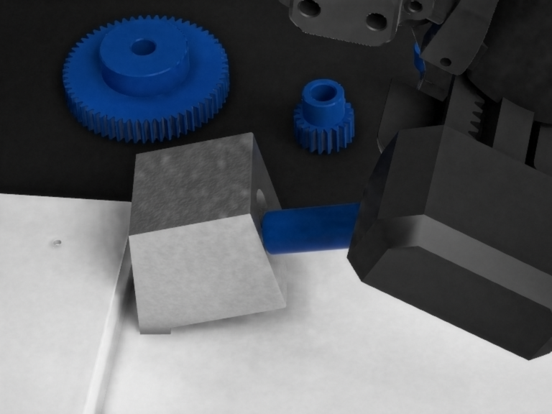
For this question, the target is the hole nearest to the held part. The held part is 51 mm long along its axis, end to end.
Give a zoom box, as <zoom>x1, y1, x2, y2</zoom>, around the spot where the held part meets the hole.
<zoom>240, 160, 400, 320</zoom>
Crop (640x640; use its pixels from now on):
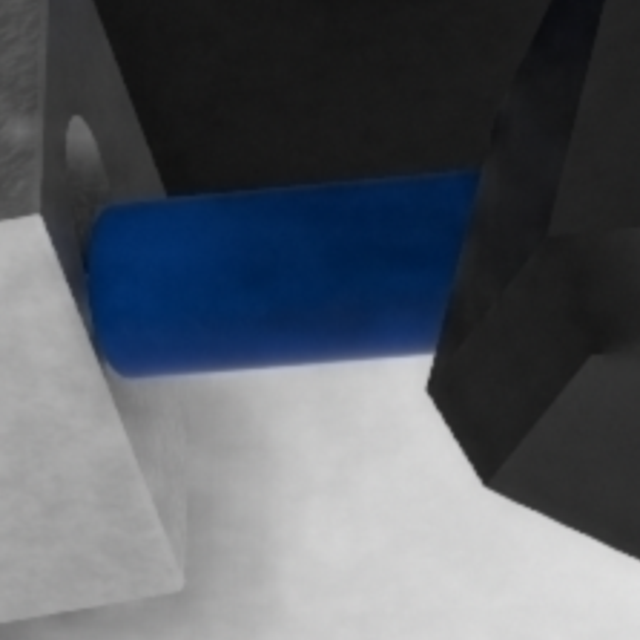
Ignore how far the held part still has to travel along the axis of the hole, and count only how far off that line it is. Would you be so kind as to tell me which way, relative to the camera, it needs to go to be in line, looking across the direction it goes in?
Away from the camera
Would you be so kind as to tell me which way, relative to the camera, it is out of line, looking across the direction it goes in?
Toward the camera
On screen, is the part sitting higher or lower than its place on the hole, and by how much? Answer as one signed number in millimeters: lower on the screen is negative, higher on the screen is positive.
-6 mm
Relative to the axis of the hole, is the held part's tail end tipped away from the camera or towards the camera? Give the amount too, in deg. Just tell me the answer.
11 degrees towards
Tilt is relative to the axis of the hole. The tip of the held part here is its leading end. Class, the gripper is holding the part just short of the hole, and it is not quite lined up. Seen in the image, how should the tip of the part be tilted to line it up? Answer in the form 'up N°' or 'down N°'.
down 5°
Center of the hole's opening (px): [95, 219]
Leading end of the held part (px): [114, 292]
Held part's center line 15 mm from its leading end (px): [286, 277]
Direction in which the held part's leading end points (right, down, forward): [-0.92, 0.08, 0.38]
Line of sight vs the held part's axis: 68 degrees
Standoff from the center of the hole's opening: 2 mm
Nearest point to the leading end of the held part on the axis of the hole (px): [113, 216]
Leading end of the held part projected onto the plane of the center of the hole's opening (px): [95, 296]
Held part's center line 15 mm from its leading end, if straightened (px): [293, 259]
